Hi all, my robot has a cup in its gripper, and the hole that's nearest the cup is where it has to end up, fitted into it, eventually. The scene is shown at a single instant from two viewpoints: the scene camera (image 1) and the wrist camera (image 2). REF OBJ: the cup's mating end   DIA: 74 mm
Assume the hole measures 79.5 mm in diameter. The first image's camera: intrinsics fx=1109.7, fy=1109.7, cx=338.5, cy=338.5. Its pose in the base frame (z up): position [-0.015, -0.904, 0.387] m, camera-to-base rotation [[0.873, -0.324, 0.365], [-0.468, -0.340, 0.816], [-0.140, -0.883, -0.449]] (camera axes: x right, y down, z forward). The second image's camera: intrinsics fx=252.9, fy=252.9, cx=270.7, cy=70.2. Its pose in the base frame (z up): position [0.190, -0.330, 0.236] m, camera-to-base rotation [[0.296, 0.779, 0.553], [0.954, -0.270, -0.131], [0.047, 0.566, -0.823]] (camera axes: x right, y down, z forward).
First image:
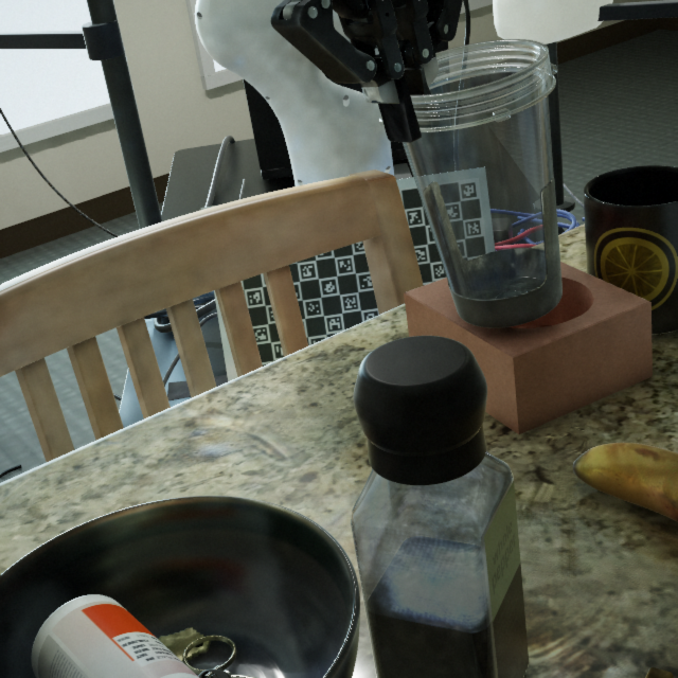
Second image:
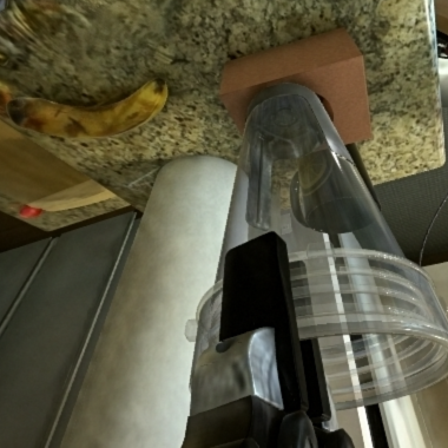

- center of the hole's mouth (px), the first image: (531, 300)
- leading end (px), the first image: (509, 303)
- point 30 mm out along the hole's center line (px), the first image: (528, 259)
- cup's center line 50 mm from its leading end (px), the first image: (496, 234)
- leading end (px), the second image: (284, 113)
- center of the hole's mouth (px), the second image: (293, 121)
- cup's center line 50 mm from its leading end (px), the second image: (291, 155)
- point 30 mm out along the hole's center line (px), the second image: (297, 146)
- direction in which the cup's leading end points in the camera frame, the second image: [-0.05, -0.48, 0.88]
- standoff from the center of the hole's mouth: 6.2 mm
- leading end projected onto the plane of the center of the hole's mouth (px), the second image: (284, 108)
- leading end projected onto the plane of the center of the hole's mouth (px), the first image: (510, 311)
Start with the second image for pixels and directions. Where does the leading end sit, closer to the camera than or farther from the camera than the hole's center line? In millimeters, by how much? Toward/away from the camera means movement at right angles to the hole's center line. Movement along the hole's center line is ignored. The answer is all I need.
closer, 19.0 mm
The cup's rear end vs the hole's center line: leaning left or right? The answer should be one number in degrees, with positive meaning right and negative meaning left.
1
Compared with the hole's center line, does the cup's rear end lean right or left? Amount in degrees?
right, 1°
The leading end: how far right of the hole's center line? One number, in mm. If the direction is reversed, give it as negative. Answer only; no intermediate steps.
-6.9
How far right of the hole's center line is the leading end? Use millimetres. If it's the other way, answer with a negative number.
-6.9
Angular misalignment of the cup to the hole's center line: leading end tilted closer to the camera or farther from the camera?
farther
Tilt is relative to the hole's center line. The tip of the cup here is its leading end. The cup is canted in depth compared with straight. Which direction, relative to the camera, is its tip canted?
Away from the camera
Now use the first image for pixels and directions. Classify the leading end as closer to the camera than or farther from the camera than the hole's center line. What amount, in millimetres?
closer, 14.5 mm
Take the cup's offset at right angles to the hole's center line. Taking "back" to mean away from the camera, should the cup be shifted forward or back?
back
